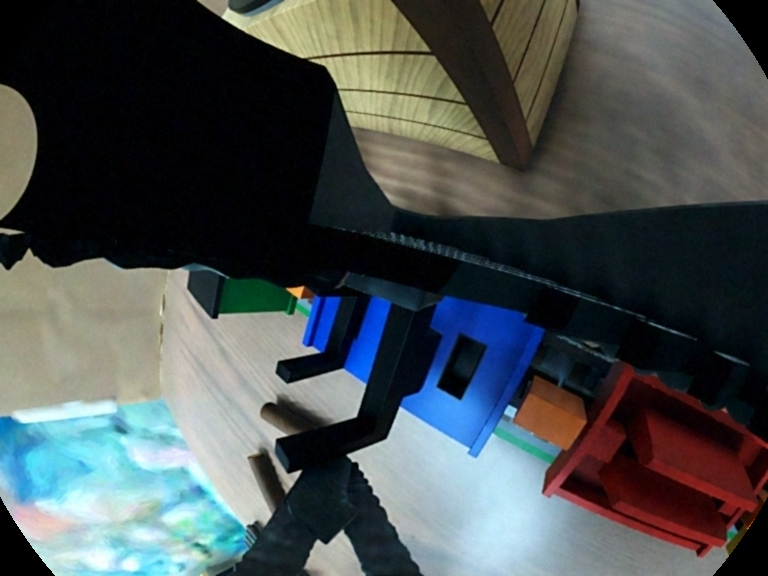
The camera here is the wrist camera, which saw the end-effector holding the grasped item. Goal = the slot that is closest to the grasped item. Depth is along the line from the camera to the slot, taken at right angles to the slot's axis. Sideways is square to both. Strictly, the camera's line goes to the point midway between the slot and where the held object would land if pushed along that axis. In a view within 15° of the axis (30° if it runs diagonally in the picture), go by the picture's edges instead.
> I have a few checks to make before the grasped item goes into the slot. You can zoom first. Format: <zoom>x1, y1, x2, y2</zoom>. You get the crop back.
<zoom>260, 210, 600, 550</zoom>
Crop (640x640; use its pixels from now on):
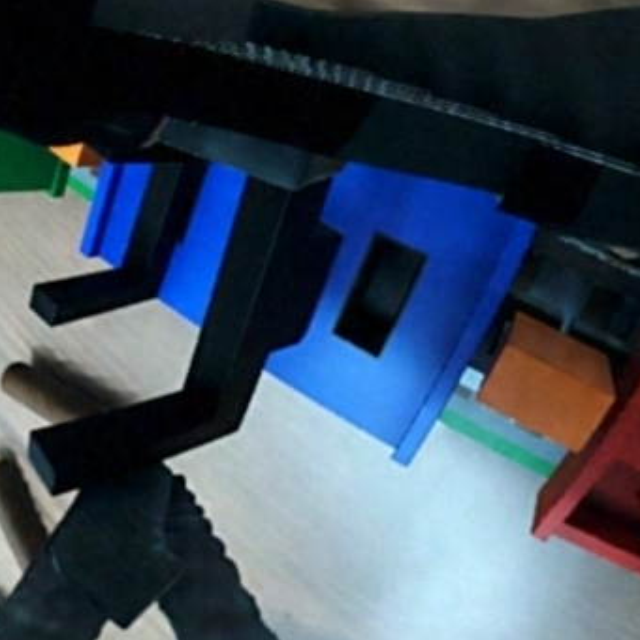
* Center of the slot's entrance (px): (377, 297)
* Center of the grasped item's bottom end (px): (311, 276)
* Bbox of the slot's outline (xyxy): [335, 236, 422, 354]
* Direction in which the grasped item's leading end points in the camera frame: [0.73, 0.02, 0.68]
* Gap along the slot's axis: 24 mm
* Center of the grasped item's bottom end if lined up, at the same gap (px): (330, 329)
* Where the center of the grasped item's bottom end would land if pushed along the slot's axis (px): (362, 254)

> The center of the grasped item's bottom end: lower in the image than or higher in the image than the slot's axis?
Higher

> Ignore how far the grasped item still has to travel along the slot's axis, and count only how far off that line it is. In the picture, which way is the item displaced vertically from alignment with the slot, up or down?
Up

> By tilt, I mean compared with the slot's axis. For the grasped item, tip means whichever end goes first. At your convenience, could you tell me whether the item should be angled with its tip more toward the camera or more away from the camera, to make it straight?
Away

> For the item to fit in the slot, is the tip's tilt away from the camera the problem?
No
